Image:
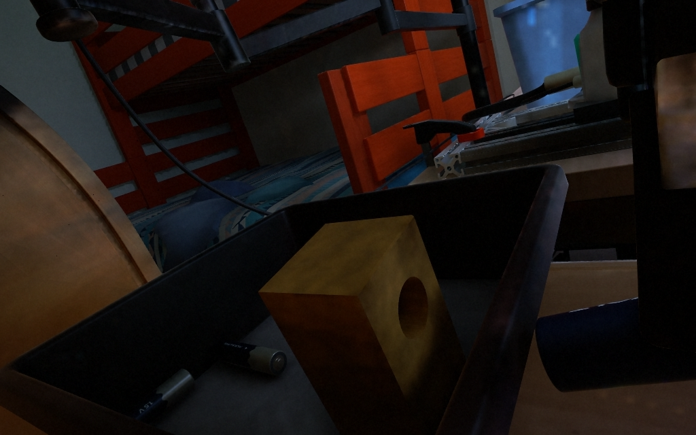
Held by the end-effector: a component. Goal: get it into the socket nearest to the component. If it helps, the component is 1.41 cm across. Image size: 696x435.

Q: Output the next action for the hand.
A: Tilt the component's tail end 15° toward the bottom of the picture and 4° further from the camera, pivoting on its leading end. Move the component 7.2 mm toward the top of the picture and 2.6 mm nearer to the camera. Then push it straight in.
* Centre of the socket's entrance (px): [414, 308]
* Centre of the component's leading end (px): [549, 354]
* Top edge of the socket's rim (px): [415, 276]
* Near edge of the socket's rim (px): [398, 305]
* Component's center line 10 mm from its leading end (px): [606, 345]
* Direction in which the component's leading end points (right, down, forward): [-0.74, 0.35, 0.57]
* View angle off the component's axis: 75°
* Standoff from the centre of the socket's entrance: 28.8 mm
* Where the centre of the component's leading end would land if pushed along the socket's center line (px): [418, 339]
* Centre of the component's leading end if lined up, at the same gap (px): [545, 315]
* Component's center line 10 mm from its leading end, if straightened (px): [610, 360]
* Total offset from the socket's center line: 7.7 mm
